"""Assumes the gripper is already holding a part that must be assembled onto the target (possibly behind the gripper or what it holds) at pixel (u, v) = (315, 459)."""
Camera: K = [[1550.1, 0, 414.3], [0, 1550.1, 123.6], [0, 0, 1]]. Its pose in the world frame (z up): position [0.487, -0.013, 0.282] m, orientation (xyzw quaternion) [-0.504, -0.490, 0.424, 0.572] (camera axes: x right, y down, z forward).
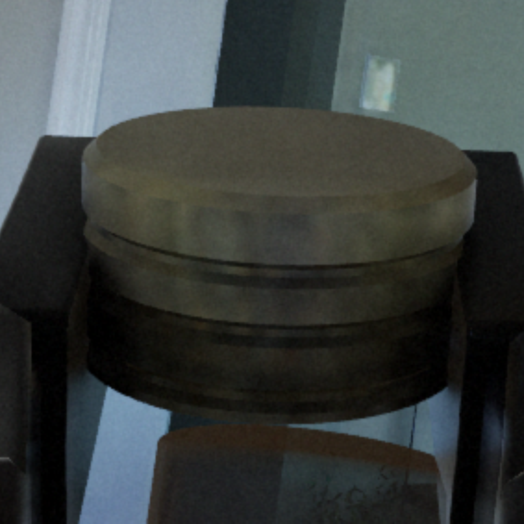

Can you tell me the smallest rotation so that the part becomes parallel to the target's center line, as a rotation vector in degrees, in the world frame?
[-6, -13, 0]
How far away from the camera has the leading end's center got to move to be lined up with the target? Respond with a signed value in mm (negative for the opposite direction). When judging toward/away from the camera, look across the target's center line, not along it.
-3.4
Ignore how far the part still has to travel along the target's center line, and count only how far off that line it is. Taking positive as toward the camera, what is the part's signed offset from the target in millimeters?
-3.4 mm
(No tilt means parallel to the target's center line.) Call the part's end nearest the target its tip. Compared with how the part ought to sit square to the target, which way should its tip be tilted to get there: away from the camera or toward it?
Toward it
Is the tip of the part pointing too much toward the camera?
No
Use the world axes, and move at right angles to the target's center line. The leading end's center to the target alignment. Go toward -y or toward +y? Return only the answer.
+y
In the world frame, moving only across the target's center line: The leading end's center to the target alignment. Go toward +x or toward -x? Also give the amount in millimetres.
3.9 mm +x
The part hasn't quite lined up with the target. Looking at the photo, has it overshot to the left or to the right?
It has overshot to the left.
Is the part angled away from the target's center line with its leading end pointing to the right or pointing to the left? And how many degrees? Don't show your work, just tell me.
4° right
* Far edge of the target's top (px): [316, 429]
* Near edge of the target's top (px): [313, 496]
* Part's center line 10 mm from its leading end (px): [278, 230]
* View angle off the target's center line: 78°
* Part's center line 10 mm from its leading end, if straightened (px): [289, 226]
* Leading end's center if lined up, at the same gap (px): [328, 361]
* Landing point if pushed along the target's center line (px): [260, 443]
